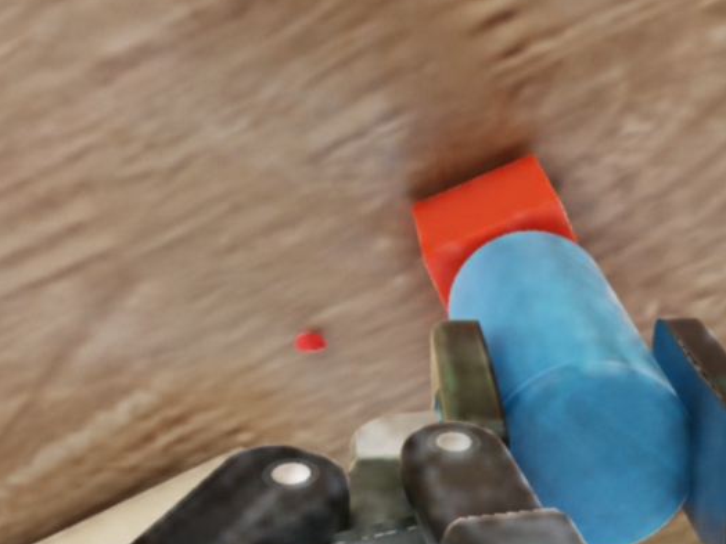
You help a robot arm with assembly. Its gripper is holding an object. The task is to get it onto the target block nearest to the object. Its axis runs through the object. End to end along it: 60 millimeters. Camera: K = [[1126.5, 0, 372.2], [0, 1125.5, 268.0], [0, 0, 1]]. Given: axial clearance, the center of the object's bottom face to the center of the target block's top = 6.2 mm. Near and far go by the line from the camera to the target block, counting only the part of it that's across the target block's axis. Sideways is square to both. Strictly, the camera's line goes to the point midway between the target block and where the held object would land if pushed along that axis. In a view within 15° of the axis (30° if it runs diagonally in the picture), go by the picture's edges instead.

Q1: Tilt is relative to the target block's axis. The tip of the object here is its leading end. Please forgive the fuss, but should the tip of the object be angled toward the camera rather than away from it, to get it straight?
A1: Yes

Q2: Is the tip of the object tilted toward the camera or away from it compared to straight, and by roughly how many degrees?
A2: Away from the camera, 5°

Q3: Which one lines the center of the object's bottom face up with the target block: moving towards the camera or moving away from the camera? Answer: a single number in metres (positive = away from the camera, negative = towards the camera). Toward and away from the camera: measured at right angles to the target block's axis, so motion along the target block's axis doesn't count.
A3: 0.0150

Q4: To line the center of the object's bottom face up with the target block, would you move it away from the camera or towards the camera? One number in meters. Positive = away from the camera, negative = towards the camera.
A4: 0.0150

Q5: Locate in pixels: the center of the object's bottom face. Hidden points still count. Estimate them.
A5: (527, 304)

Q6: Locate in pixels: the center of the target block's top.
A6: (544, 354)

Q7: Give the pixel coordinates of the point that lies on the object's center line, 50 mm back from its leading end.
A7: (576, 431)

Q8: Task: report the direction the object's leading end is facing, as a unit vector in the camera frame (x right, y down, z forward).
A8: [-0.01, -0.33, 0.94]

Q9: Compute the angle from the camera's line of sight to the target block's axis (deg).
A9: 31°

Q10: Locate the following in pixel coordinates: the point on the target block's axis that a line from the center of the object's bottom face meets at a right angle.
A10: (550, 370)
